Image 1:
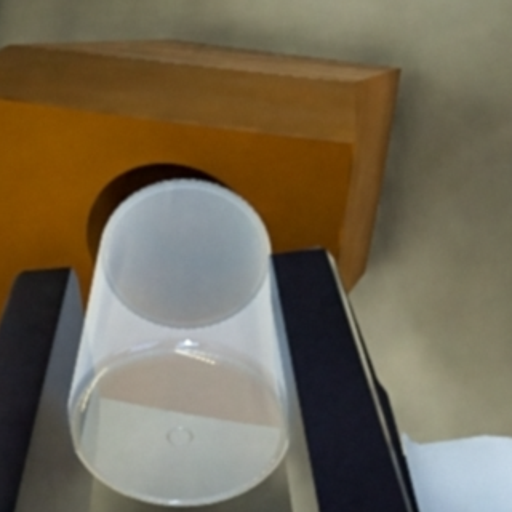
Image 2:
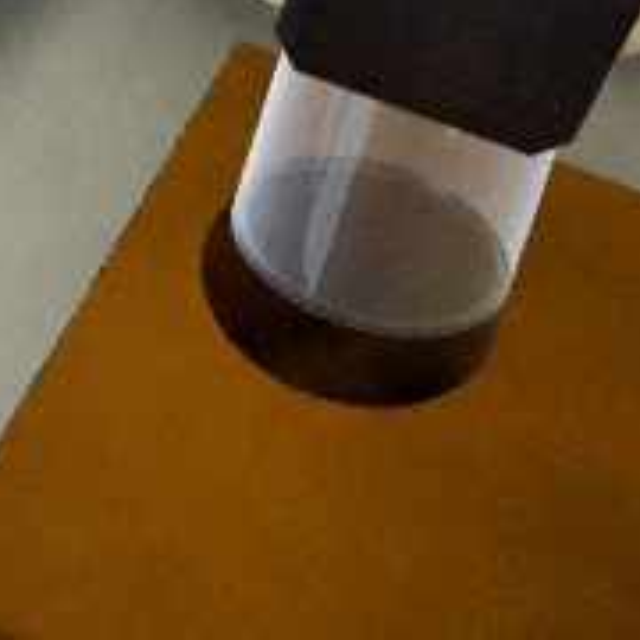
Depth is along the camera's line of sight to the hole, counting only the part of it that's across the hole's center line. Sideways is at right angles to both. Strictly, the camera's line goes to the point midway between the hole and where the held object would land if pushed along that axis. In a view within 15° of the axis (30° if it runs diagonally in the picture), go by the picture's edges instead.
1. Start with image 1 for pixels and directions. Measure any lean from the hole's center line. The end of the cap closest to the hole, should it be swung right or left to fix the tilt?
It should be swung right.

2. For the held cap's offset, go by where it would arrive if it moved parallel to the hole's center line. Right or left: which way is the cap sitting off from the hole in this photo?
right

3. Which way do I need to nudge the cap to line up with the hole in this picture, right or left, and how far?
Left, 2 mm

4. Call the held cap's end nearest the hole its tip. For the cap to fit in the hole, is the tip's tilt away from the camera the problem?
Yes

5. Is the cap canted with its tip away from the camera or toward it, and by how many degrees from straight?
Tip away from the camera, 5°

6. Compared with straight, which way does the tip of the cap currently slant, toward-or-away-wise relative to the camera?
Away from the camera
